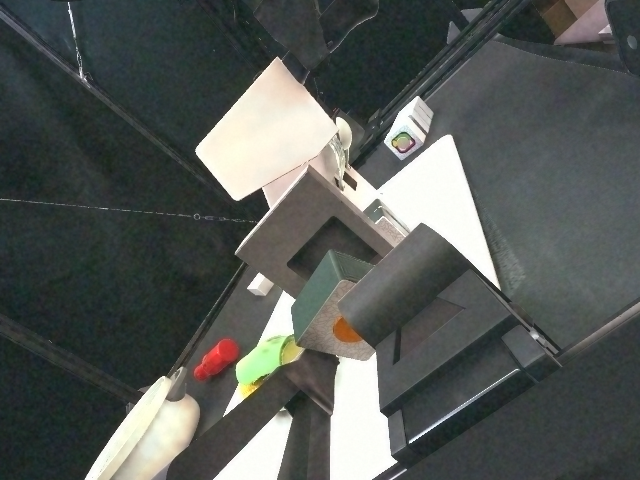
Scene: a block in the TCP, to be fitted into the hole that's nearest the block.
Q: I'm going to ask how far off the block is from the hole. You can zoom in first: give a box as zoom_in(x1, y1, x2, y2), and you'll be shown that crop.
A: zoom_in(260, 160, 450, 350)
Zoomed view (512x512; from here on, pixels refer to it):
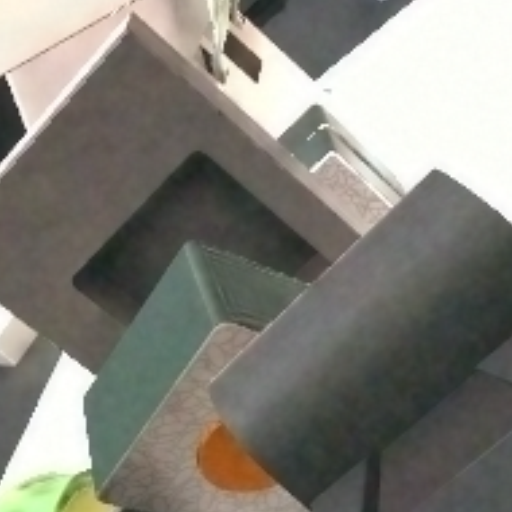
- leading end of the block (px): (221, 350)
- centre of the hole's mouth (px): (203, 276)
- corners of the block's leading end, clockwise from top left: (186, 231), (365, 302), (250, 447), (77, 399)
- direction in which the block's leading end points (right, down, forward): [-0.19, -0.52, 0.83]
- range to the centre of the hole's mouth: 16.2 cm
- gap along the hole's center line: 0.026 m
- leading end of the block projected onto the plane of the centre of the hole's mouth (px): (215, 280)

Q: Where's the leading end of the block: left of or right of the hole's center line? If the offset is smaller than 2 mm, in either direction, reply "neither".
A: right

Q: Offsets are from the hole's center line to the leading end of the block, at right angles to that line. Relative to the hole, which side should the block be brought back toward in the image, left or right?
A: Left

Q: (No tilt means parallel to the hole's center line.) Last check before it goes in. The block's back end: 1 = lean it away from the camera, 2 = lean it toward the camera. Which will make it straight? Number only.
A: 2

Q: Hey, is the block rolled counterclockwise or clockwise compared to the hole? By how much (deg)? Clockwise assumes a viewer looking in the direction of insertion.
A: counterclockwise, 12 degrees

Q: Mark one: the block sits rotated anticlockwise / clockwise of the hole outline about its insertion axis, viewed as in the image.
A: anticlockwise

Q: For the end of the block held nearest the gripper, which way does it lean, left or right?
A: right

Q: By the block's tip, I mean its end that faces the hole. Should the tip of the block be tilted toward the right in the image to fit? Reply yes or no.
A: yes

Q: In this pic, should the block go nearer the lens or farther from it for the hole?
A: Nearer

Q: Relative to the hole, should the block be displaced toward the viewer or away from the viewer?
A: Toward the viewer
